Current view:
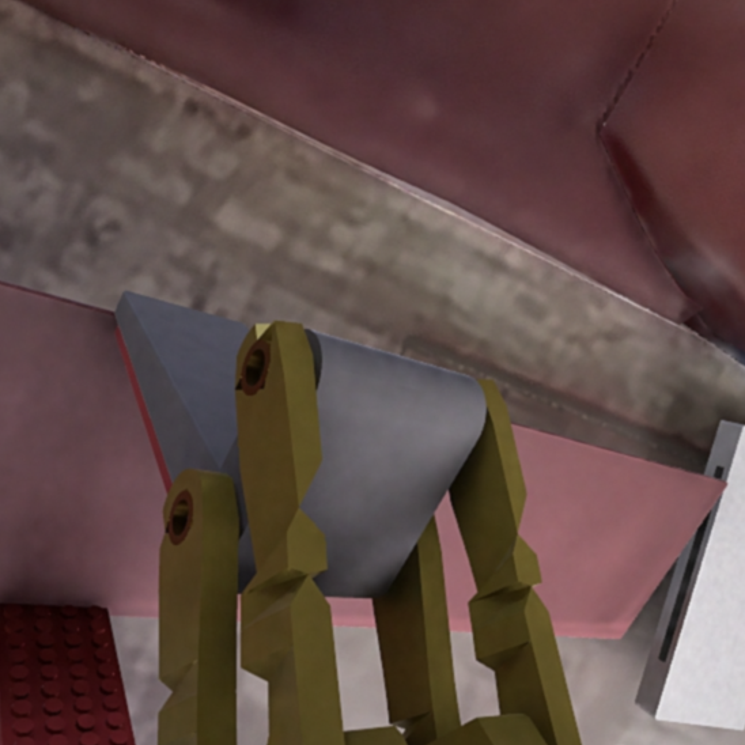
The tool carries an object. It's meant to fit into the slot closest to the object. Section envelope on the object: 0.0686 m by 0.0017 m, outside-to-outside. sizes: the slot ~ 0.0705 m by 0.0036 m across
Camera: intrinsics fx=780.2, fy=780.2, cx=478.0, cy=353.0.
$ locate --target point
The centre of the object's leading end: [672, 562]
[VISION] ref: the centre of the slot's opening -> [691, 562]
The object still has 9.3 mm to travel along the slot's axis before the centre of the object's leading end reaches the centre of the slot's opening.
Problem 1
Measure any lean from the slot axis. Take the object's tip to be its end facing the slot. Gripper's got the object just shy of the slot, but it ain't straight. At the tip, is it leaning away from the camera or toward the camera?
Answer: Away
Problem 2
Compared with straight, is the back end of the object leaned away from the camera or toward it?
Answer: Toward the camera
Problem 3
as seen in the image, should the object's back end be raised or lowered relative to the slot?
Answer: it should be raised.
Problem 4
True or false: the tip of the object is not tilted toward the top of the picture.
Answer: False
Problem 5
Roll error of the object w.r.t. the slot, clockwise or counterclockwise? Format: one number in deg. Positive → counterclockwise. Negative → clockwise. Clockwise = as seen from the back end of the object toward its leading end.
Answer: -22
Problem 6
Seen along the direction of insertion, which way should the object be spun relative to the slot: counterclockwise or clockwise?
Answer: It should be spun counterclockwise.
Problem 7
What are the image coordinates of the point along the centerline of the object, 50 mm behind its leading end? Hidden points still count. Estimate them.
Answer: [574, 547]
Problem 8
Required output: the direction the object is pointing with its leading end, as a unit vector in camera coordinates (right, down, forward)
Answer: [0.74, 0.25, 0.62]
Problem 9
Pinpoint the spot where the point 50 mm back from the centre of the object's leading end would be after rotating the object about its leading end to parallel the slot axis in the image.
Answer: [558, 533]
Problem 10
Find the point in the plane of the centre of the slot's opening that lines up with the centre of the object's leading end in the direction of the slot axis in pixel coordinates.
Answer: [691, 567]
